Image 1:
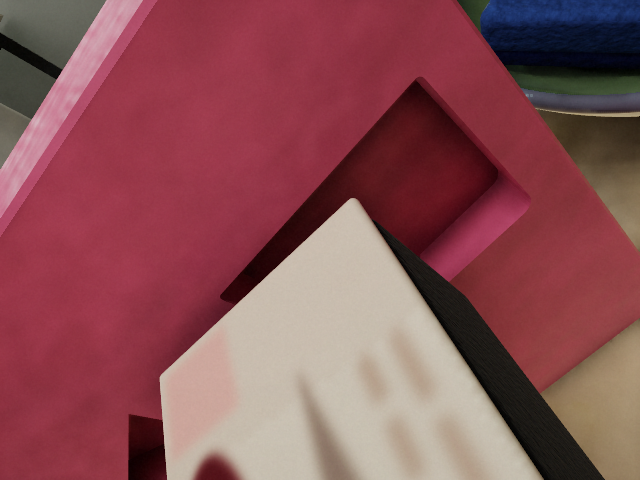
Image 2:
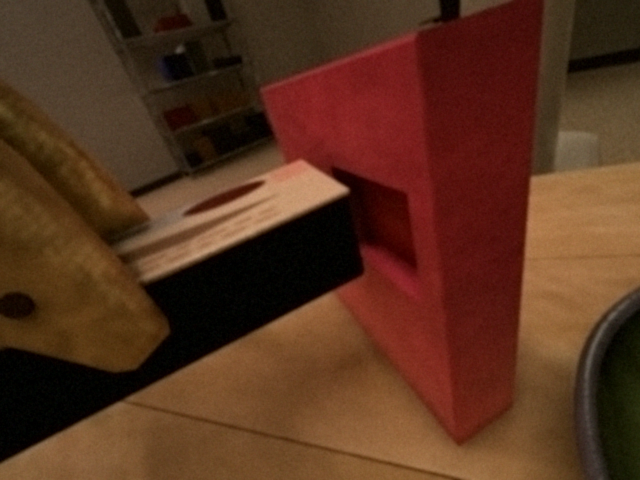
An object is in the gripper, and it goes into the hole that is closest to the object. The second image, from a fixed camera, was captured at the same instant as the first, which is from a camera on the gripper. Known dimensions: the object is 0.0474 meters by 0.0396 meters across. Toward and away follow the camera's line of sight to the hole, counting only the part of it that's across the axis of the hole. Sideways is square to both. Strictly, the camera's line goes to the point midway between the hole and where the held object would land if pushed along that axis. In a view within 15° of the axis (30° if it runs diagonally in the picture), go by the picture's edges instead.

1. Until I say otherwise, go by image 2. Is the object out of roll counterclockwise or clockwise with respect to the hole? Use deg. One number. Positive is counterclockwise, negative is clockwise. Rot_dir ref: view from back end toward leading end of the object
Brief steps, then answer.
Across its leading end, its midline runs from (321, 171) to (342, 248)
Matched to the hole, that would run from (320, 170) to (344, 249)
So it's rolled about 4° clockwise
Final answer: -4
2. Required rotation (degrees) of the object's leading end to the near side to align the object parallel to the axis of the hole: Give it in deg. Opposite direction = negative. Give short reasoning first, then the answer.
If it were straight, the object would be seen about 73° from end-on
It's seen about 74° from end-on
Its back end leans 74 - 73 = 1° to the far side, so its leading end points to the near side
Final answer: -1
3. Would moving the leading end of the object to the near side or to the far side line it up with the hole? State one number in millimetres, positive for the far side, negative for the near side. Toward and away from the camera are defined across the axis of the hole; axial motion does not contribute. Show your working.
Image 2: leading end at (333, 212), hole at (372, 228)
Image 1: leading end at (321, 329), hole at (387, 246)
Let g be the gap along the axis, d the offset away from image 2's camera, and s the offset downward in image 2
s ≈ -12.9 mm
In image 2 it looks 12.0 mm out along the axis: 0.92 g + 0.38 d + 0.02 s = 12.0
In image 1 it looks -19.2 mm across the axis (right is positive): -0.71 d + 0.71 s = -19.2
Solving: g = 7.5 mm, d = 14.1 mm
Final answer: -14.1
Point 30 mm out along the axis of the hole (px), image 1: (471, 369)
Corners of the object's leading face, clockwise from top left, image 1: (157, 375), (351, 193), (463, 289), (301, 419)
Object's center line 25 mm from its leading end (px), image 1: (372, 452)
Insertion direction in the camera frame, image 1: [-0.31, -0.60, 0.74]
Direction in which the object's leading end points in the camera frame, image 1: [-0.31, -0.61, 0.73]
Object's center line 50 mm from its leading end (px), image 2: (223, 263)
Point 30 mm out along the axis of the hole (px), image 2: (303, 262)
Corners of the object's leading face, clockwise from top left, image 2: (301, 158), (349, 188), (369, 274), (322, 227)
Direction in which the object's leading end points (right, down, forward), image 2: [0.89, -0.42, 0.20]
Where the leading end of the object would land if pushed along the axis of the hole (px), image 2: (347, 206)
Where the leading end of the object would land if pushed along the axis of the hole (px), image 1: (309, 302)
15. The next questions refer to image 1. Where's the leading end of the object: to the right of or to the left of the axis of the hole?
Left
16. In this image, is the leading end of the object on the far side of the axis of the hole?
Yes
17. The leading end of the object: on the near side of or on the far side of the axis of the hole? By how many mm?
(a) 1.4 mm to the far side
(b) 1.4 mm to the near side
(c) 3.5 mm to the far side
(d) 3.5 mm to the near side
c
